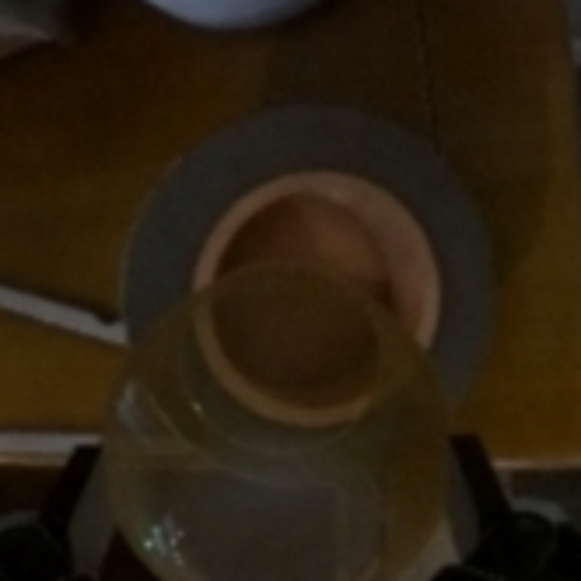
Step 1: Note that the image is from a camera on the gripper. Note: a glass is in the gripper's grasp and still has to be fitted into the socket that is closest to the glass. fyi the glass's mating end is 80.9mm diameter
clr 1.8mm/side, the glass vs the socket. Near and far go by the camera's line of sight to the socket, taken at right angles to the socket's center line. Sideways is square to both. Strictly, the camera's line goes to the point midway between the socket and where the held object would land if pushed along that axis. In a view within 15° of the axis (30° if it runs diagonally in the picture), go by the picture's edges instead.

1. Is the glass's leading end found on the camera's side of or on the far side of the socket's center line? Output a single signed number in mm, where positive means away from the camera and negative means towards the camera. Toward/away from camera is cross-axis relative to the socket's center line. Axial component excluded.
-13
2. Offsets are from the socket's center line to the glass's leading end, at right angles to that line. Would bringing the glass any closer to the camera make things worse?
Yes
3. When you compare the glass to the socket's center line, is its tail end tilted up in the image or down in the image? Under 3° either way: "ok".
down
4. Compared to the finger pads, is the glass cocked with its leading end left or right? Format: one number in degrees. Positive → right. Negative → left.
0
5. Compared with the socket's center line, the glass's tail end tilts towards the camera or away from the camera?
towards
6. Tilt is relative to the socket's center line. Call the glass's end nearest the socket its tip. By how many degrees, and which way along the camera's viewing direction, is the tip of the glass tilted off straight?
7° away from the camera
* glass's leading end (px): (280, 360)
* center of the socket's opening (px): (321, 300)
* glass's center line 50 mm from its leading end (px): (278, 420)
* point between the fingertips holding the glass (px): (277, 456)
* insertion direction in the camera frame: [-0.24, -0.14, 0.96]
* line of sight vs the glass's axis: 19°
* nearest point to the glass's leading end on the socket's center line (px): (348, 311)
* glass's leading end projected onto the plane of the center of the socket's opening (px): (260, 344)
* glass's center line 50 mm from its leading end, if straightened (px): (321, 391)
